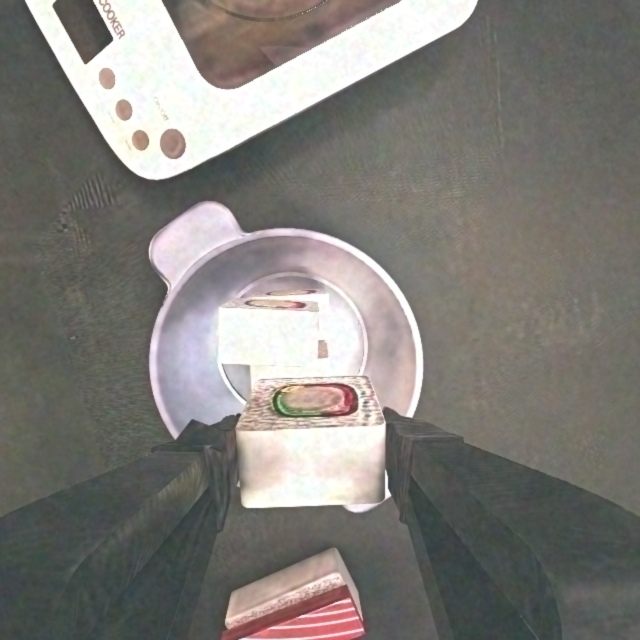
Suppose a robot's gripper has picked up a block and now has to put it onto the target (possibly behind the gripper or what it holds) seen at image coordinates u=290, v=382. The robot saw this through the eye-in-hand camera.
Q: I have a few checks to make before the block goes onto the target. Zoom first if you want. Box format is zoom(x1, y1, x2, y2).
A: zoom(210, 290, 420, 500)
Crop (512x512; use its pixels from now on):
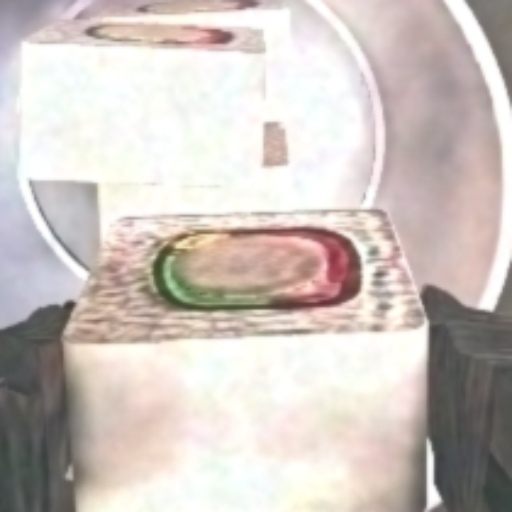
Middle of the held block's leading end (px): [253, 283]
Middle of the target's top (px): [196, 224]
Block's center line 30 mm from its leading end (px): [253, 398]
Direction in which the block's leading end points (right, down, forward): [-0.01, -0.21, 0.98]
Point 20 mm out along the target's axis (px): [192, 259]
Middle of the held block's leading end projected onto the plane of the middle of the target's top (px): [246, 184]
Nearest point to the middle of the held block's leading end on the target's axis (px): [183, 337]
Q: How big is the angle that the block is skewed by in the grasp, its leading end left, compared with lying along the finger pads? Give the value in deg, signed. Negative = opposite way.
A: 0
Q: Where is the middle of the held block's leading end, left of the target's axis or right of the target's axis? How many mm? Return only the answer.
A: Right, 9.4 mm
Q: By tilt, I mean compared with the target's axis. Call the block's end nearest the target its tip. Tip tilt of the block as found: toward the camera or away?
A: As found, the tip is tilted 4° toward the camera.
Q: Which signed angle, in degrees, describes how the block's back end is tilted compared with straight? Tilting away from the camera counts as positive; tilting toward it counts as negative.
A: +4°
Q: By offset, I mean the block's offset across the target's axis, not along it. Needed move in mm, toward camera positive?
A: -8.1 mm
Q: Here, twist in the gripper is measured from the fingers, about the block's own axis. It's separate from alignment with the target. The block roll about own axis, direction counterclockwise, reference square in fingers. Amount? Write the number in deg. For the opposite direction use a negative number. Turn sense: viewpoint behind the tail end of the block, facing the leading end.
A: +1
